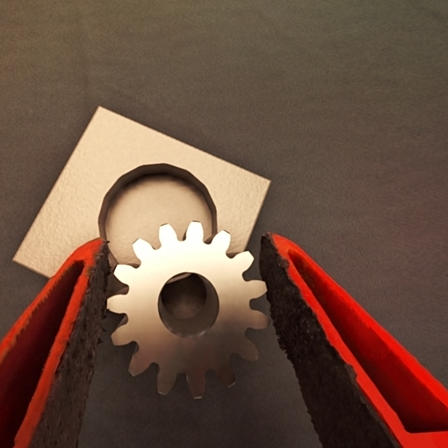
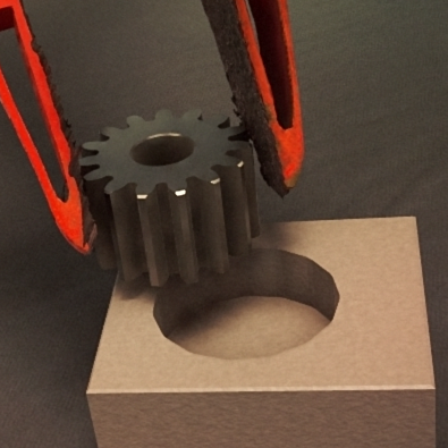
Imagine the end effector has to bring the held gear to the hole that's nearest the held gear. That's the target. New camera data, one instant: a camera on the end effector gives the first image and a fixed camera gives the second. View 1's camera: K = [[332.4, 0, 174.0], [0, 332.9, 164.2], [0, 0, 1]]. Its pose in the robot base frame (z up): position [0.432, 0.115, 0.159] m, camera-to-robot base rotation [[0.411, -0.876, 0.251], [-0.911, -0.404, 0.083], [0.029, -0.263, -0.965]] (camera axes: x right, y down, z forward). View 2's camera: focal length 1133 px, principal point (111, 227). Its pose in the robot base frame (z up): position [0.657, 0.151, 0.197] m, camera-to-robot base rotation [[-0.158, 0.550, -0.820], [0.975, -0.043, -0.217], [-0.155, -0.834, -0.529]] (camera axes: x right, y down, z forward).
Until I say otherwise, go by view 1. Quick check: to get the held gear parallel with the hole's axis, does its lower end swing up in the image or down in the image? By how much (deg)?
0°
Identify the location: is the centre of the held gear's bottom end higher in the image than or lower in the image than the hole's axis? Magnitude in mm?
lower, 24 mm
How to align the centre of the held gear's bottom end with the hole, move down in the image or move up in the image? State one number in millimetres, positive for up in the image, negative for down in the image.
24
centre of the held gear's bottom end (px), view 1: (183, 293)
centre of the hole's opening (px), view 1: (158, 220)
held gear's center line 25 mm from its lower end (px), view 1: (188, 303)
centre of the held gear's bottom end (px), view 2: (175, 237)
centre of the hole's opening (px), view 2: (244, 300)
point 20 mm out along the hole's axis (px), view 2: (236, 229)
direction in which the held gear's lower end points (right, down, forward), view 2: [0.15, 0.83, 0.53]
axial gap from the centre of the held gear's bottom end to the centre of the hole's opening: 6 mm
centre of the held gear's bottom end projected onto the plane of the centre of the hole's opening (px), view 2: (178, 257)
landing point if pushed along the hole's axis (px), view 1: (182, 291)
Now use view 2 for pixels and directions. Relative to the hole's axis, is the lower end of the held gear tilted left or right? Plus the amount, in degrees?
0°
